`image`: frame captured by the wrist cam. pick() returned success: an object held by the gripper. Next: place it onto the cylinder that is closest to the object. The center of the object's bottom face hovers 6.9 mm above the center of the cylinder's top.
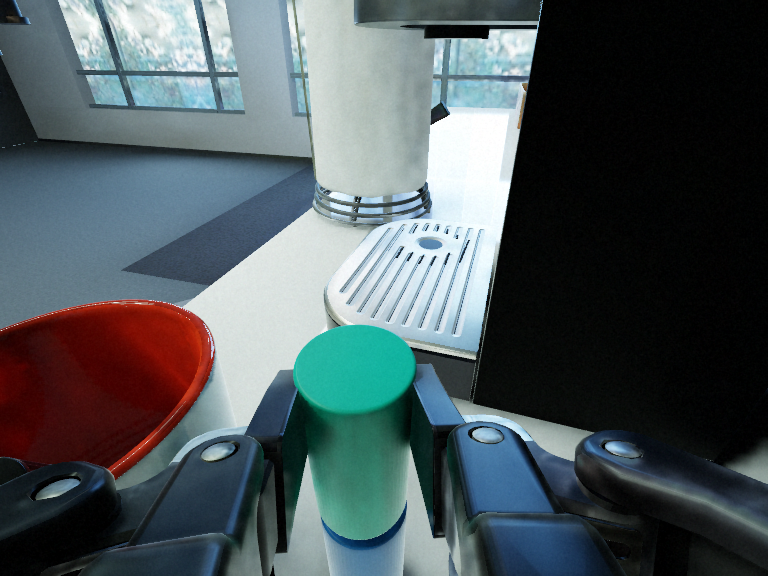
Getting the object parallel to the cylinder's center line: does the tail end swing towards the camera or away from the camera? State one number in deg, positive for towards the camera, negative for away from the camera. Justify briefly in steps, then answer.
If it were straight, the object would be seen about 30° from end-on
It's seen about 27° from end-on
Its tail end leans 30 - 27 = 3° towards the camera, so its lower end points away from the camera
So: -3

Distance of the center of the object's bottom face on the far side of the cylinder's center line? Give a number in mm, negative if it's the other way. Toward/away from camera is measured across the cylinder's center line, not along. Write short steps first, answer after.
Lower end at (362, 491), cylinder at (363, 500)
Gap along the axis ≈ 6.9 mm
Pushed straight on, it lands at (362, 502)
Its miss has a component of 2.3 px towards the camera
Scale that way ≈ 2.98 px/mm
Offset = 2.3 / 2.98 = 0.8 mm
So: -0.8

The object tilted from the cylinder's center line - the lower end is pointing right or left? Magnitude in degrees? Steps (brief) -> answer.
Lower end at (362, 491)
50 mm back along its center line: (356, 387)
If it were straight, that would be at (355, 381)
The difference has a component of 0.9 px right
At about 3.95 px/mm, that's 0.9 / 3.95 = 0.2 mm
Its tail end leans asin(0.2 / 50) = 0° that way
So: 0°

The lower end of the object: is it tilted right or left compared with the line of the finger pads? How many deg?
1° right
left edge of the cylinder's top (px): (319, 505)
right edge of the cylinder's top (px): (406, 495)
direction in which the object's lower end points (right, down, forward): [-0.01, 0.82, 0.57]
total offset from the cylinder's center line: 0.8 mm
